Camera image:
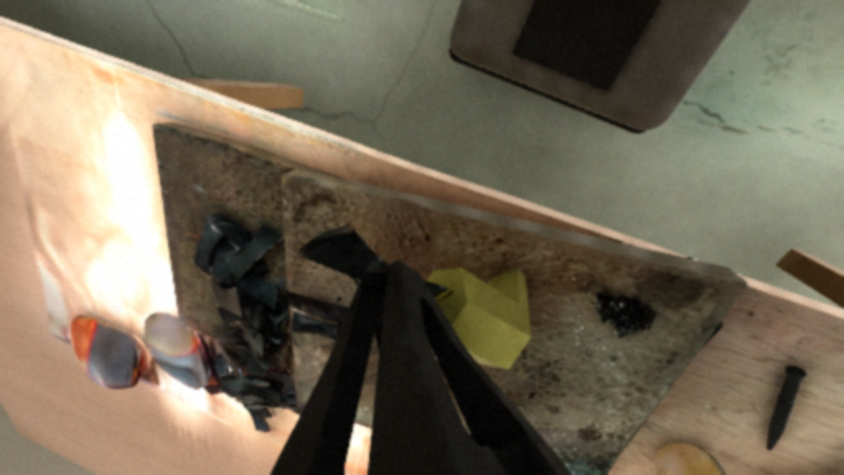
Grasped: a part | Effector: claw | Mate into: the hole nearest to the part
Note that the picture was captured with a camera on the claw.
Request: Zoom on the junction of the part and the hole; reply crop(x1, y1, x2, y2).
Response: crop(290, 150, 530, 390)
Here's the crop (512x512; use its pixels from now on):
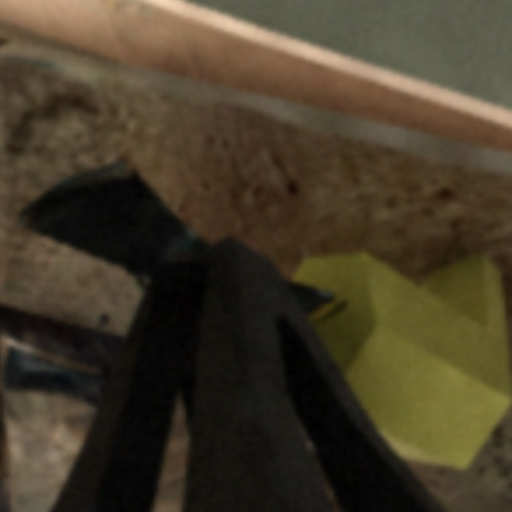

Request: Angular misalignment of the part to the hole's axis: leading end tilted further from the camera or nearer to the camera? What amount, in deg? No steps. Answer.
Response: further, 16°

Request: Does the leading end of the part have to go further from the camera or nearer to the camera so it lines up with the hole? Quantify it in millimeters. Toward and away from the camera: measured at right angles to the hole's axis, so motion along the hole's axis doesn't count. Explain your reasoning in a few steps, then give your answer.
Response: Leading end at [300, 317], hole at [313, 325]
Gap along the axis ≈ 3.4 mm
Pushed straight in, it lands at [312, 324]
Its miss has a component of 1.3 px further from the camera
Scale that way ≈ 3.04 px/mm
Offset = 1.3 / 3.04 = 0.4 mm
So: nearer, 0.4 mm

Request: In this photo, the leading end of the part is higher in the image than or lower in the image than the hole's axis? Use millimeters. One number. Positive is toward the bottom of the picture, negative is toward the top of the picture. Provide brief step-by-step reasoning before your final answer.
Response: Leading end at [300, 317], hole at [313, 325]
Gap along the axis ≈ 3.4 mm
Pushed straight in, it lands at [312, 324]
Its miss has a component of 0.5 px toward the top of the picture
Scale that way ≈ 4.98 px/mm
Offset = 0.5 / 4.98 = 0.1 mm
So: -0.1
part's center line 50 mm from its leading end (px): [120, 221]
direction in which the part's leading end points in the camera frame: [0.56, 0.43, 0.71]
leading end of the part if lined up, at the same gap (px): [301, 318]
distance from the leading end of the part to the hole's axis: 0.4 mm
